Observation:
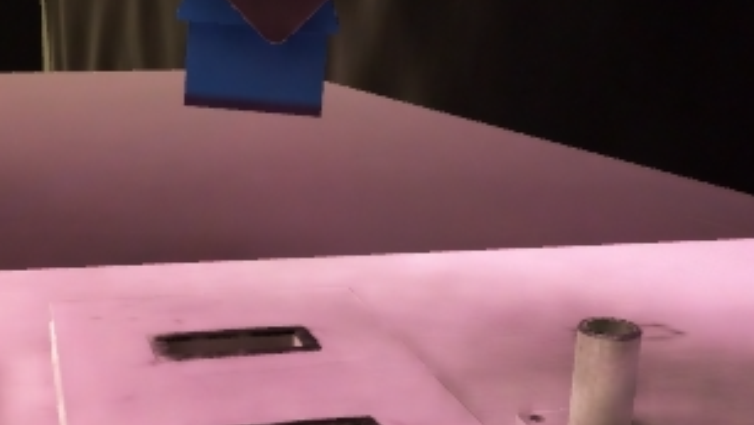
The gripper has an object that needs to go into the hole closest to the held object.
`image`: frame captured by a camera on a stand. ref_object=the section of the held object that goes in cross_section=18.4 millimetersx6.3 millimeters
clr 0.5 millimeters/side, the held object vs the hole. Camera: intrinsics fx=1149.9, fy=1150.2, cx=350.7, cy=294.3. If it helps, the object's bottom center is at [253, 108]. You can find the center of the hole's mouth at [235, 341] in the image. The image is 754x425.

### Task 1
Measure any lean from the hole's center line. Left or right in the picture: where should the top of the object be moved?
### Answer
Left
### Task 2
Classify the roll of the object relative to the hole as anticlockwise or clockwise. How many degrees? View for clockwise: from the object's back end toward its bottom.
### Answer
13° clockwise
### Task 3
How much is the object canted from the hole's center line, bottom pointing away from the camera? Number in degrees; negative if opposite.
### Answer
-1
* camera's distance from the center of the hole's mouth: 16.6 cm
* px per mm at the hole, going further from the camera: 2.3
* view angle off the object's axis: 84°
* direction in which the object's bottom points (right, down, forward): [-0.09, 0.96, 0.26]
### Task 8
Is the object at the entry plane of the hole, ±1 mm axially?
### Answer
no
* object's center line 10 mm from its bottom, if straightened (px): [253, 34]
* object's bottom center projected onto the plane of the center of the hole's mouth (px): [251, 338]
